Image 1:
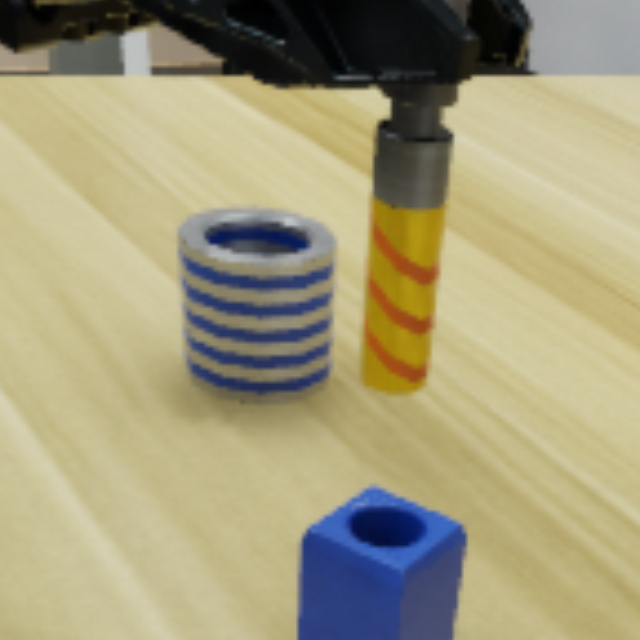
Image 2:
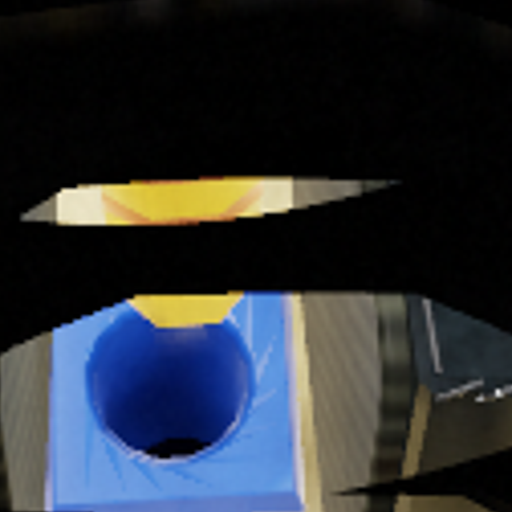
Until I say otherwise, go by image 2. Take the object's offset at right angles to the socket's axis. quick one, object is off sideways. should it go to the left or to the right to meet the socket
to the left
